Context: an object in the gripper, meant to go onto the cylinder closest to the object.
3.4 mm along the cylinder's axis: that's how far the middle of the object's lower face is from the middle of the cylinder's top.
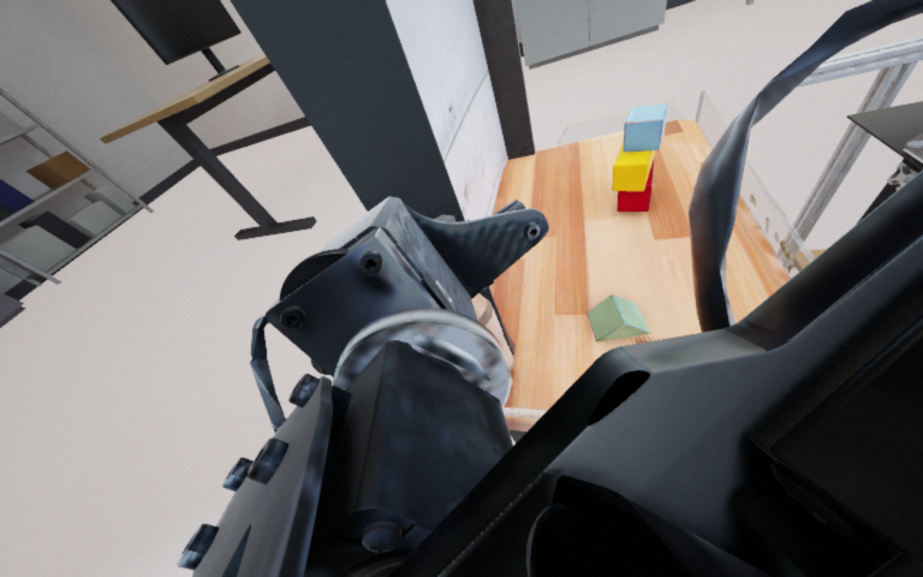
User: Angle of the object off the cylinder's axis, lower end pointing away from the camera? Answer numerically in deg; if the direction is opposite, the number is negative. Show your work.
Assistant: If it were straight, the object would be seen about 41° from end-on
It's seen about 51° from end-on
Its top leans 51 - 41 = 10° away from the camera, so its lower end points towards the camera
Answer: -10

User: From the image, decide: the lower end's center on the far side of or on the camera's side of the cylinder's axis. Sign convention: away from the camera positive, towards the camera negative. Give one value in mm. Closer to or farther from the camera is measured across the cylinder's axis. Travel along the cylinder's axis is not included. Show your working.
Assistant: Lower end at [469, 310], cylinder at [470, 313]
Gap along the axis ≈ 3.4 mm
Pushed straight on, it lands at [470, 313]
Its miss has a component of 0.2 px towards the camera
Scale that way ≈ 1.22 px/mm
Offset = 0.2 / 1.22 = 0.2 mm
Answer: -0.2

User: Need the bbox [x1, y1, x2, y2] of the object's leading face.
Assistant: [452, 295, 486, 326]

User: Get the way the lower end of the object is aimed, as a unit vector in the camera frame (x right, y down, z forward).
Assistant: [0.49, 0.66, 0.57]

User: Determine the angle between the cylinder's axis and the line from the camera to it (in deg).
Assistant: 40 degrees

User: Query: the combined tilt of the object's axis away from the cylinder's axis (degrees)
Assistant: 13 degrees
